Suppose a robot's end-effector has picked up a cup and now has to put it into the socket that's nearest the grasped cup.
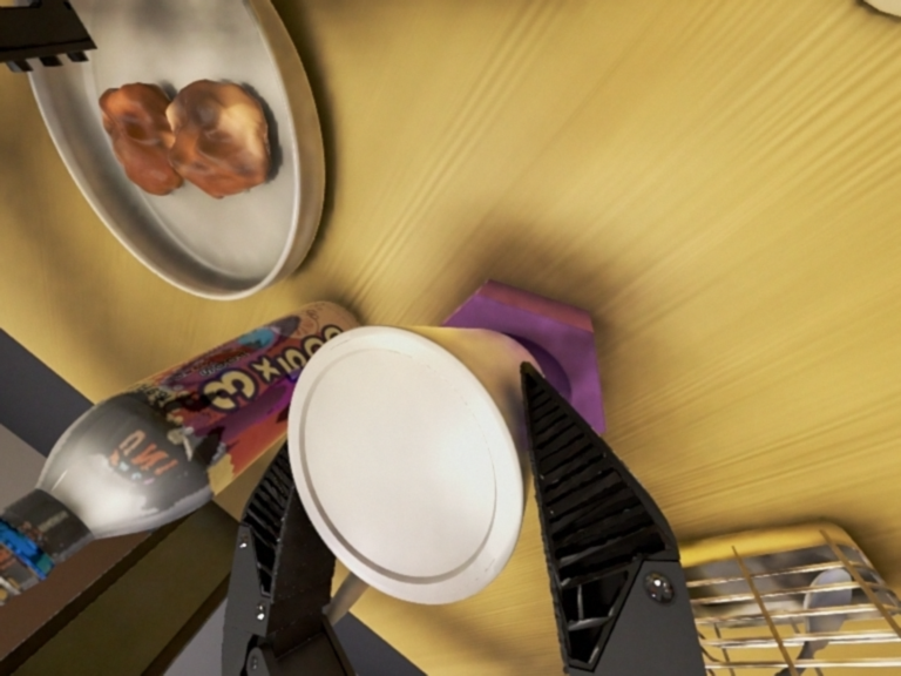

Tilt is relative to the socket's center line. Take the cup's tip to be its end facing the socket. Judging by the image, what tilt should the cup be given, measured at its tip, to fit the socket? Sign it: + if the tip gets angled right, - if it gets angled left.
-10.9°
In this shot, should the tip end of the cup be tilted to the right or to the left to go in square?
It should be tilted to the left.
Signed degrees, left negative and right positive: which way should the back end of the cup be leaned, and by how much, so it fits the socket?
+10.9°
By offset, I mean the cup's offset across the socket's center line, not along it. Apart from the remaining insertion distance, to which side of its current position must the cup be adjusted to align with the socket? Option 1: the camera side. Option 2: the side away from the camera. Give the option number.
2
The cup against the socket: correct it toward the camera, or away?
away
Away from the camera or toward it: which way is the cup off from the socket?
toward
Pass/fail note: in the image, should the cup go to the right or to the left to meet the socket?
To the right
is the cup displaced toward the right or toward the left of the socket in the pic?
toward the left
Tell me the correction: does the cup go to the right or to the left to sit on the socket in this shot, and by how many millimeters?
To the right, 11.3 millimeters
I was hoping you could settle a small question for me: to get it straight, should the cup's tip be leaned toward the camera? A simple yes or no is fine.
Yes
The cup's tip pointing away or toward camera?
away
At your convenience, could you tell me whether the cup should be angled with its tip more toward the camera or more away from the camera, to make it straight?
Toward
